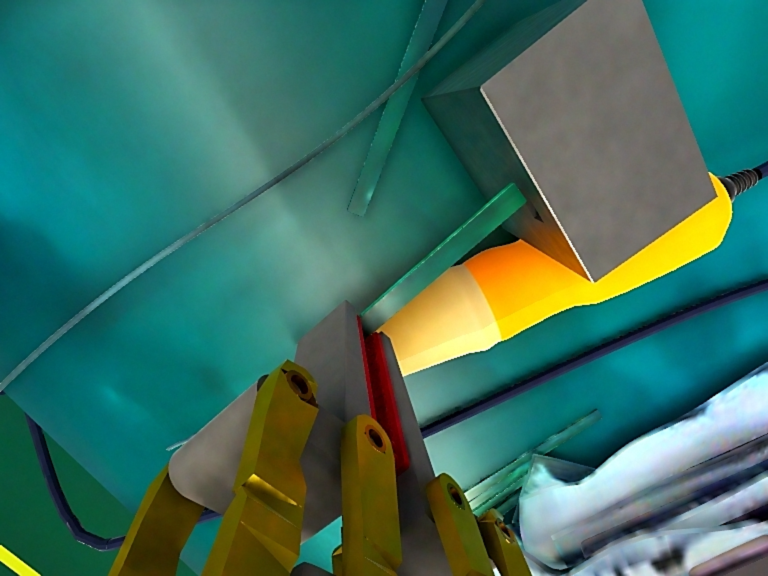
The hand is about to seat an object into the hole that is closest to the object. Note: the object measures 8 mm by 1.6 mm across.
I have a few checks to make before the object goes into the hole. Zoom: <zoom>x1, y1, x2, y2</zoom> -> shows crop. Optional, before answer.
<zoom>420, 130, 580, 290</zoom>
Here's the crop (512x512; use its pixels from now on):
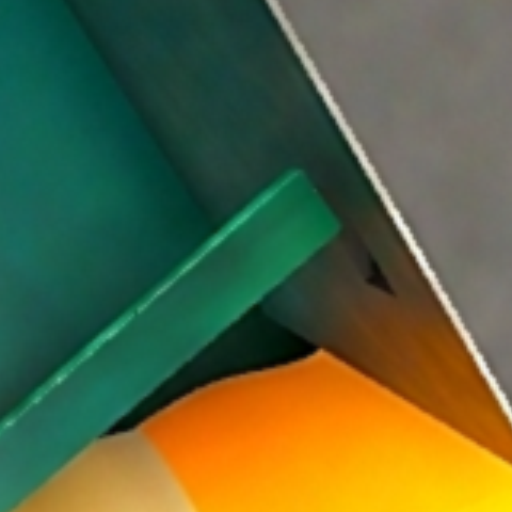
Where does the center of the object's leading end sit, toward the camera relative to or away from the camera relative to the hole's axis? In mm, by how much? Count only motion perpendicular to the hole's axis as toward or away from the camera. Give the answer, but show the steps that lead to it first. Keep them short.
Leading end at [319, 196], hole at [351, 239]
Gap along the axis ≈ 1.9 mm
Pushed straight in, it lands at [335, 184]
Its miss has a component of 21.3 px toward the camera
Scale that way ≈ 2.72 px/mm
Offset = 21.3 / 2.72 = 7.8 mm
Answer: toward, 7.8 mm
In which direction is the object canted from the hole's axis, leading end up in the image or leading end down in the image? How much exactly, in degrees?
up, 4 deg
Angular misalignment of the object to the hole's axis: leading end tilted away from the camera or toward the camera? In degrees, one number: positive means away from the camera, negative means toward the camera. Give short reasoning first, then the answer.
If it were straight, the object would be seen about 76° from end-on
It's seen about 80° from end-on
Its tail end leans 80 - 76 = 4° away from the camera, so its leading end points toward the camera
Answer: -4
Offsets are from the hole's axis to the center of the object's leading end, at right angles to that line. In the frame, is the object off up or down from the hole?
up
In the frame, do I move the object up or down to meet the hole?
down
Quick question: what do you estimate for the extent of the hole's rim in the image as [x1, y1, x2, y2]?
[305, 182, 397, 297]
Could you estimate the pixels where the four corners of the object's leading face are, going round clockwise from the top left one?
[293, 164], [300, 168], [344, 227], [336, 223]
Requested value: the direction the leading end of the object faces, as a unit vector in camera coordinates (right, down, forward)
[0.74, -0.65, -0.20]
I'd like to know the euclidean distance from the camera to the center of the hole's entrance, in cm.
14.9 cm
